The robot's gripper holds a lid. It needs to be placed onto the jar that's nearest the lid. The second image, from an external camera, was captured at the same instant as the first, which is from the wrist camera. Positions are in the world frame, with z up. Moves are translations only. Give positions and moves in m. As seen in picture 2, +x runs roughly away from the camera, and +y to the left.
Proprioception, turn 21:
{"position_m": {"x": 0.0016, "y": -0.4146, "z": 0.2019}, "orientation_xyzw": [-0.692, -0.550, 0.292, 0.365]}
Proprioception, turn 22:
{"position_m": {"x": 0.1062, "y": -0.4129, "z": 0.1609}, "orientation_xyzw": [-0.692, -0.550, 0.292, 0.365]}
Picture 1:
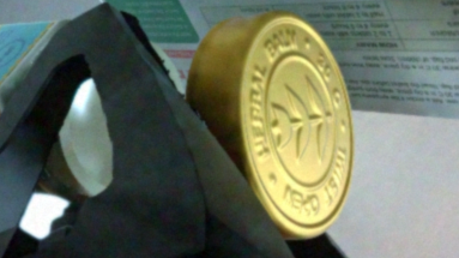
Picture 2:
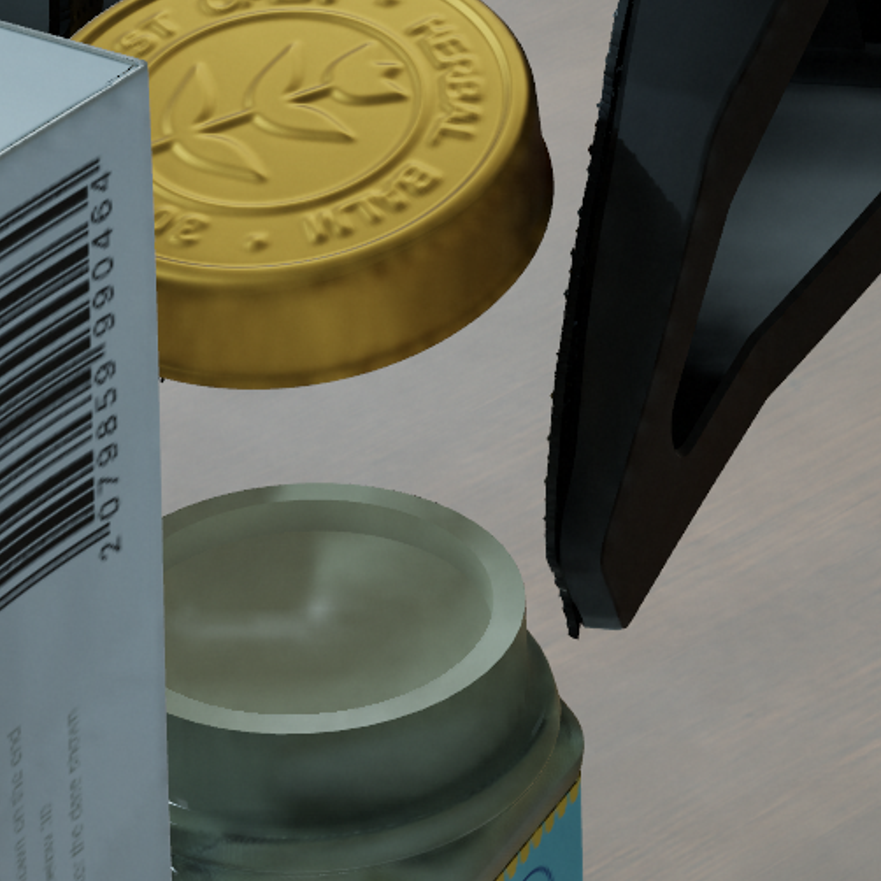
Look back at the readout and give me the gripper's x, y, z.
{"x": 0.1062, "y": -0.4129, "z": 0.1609}
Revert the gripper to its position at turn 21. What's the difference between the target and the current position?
{"x": -0.1046, "y": -0.0017, "z": 0.0410}
